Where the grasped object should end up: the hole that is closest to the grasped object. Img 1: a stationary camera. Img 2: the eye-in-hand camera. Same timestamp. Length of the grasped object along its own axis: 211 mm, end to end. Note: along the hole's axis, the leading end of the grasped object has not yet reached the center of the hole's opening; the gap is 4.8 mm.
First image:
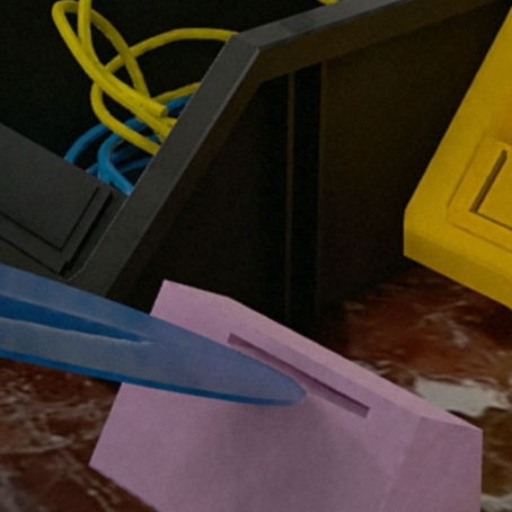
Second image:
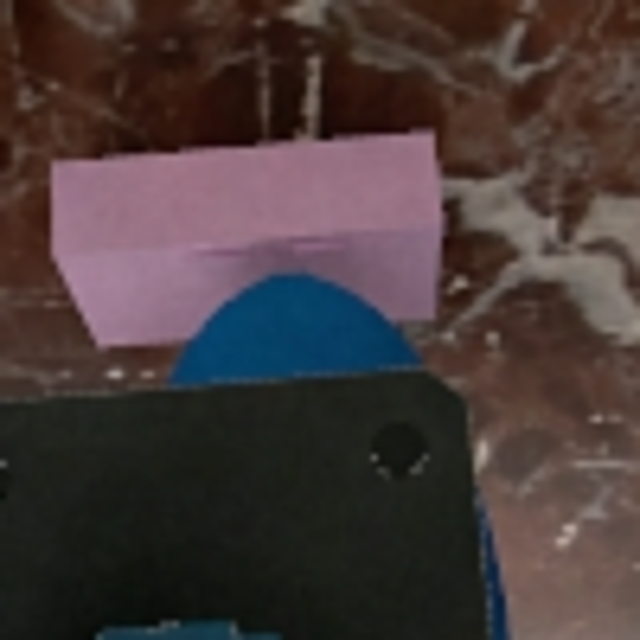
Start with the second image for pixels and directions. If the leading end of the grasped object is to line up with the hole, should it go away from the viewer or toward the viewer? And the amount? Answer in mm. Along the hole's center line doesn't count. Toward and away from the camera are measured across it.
toward, 0.2 mm
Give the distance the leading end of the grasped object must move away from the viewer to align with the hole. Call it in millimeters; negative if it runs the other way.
-0.2
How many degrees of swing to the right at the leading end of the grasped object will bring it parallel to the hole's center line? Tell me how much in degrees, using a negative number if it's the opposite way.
-1
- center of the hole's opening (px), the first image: (294, 376)
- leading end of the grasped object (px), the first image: (278, 374)
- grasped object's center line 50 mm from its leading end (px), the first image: (59, 319)
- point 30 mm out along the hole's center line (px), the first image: (174, 347)
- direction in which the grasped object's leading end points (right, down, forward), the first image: [0.58, 0.24, 0.78]
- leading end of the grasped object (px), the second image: (288, 274)
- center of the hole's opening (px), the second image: (283, 249)
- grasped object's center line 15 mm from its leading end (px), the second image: (293, 352)
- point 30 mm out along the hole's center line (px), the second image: (295, 407)
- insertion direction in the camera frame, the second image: [-0.09, -0.95, 0.31]
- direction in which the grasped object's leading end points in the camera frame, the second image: [-0.08, -0.94, 0.32]
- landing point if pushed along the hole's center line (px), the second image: (286, 249)
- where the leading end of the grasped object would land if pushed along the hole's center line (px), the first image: (296, 378)
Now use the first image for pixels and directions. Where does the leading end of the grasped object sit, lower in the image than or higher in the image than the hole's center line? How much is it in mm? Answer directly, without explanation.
lower, 0.3 mm
